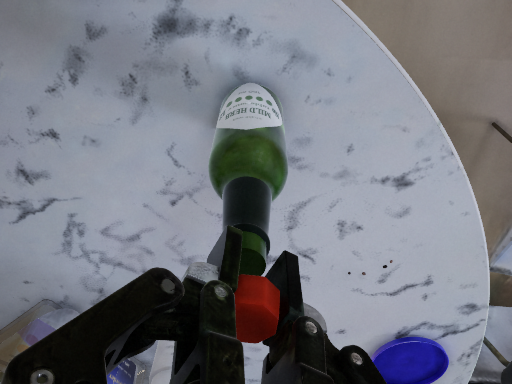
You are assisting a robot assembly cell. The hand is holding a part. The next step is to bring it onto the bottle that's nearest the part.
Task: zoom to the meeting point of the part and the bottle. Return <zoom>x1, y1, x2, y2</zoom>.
<zoom>170, 220, 300, 350</zoom>
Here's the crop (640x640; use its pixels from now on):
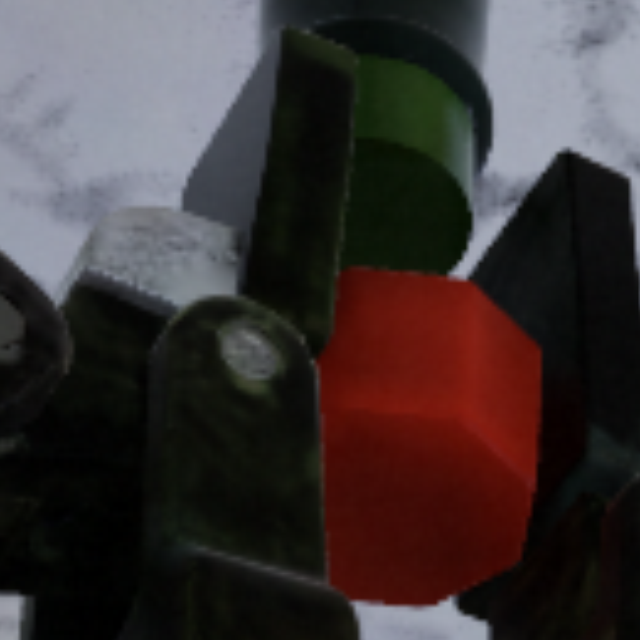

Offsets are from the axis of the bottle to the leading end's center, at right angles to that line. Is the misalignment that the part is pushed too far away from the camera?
No

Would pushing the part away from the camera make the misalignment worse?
No

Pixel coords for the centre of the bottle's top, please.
(361, 224)

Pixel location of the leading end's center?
(393, 375)

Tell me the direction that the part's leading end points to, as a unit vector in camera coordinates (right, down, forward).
[0.03, -0.53, 0.84]

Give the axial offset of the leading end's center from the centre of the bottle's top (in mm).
20.0 mm

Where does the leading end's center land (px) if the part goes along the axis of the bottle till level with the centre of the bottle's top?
(398, 209)

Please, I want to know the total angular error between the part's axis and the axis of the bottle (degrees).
1°
